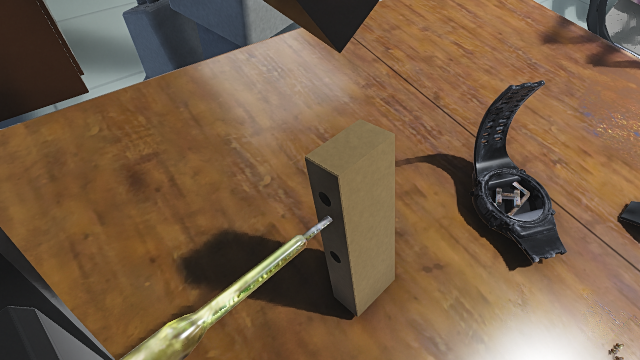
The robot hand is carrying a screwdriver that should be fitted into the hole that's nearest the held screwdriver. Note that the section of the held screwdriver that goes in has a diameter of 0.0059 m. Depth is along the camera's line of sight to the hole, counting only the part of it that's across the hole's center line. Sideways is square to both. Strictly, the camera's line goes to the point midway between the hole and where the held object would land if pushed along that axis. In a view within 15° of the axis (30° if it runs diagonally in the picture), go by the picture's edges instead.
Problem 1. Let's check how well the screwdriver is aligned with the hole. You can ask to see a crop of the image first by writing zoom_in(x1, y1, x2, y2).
zoom_in(250, 170, 380, 300)
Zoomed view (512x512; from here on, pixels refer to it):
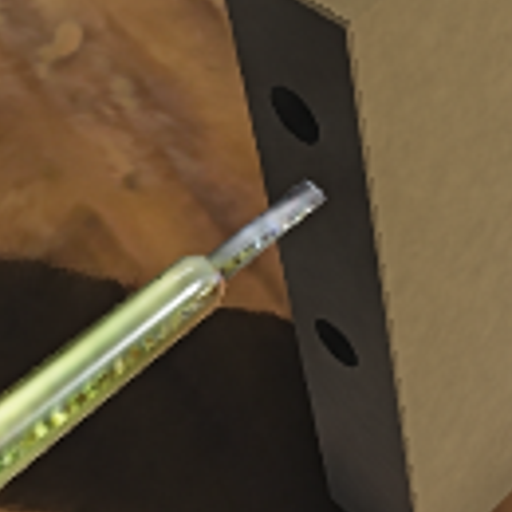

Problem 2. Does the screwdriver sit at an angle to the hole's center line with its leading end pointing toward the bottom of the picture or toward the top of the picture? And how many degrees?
0.5° down

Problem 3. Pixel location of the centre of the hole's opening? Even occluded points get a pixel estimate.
[294, 114]

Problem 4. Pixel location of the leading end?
[315, 188]

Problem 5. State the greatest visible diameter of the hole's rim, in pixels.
71

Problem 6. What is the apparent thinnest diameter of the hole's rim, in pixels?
30

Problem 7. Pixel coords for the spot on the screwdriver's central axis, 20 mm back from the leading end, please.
[163, 310]

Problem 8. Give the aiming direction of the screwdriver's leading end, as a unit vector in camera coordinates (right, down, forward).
[0.73, -0.52, 0.45]

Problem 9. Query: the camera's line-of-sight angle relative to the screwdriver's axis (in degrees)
65.5

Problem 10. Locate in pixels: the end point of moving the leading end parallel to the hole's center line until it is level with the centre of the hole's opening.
[338, 170]

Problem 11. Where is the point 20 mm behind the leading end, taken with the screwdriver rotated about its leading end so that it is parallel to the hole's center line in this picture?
[163, 312]
